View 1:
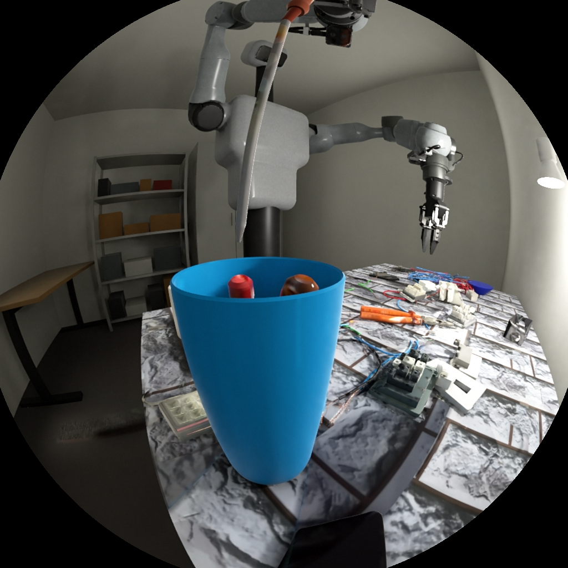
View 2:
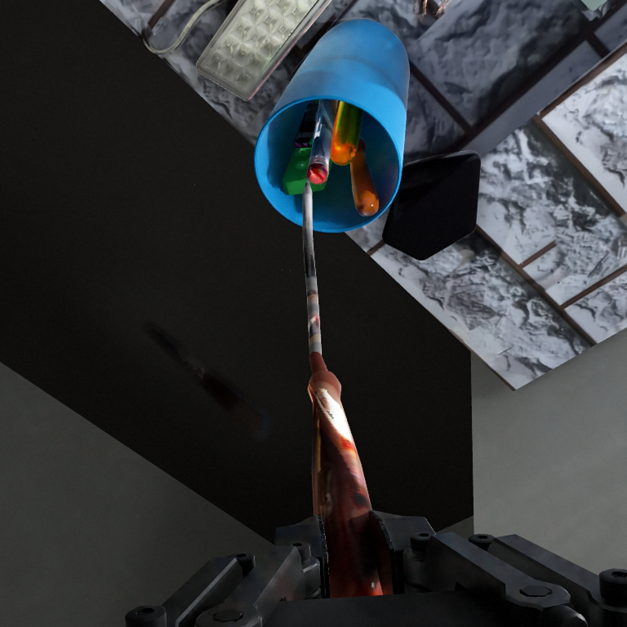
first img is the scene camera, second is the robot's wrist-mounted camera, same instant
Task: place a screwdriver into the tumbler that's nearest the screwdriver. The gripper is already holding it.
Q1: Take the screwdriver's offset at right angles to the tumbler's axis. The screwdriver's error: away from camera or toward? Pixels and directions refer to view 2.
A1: Away from the camera.
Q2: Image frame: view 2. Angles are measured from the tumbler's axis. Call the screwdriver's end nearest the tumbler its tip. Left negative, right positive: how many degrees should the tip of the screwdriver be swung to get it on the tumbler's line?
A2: 14°
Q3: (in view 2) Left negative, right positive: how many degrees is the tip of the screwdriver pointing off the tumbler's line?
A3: -14°
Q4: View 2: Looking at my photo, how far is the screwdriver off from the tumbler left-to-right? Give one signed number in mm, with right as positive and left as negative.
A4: -7.5 mm
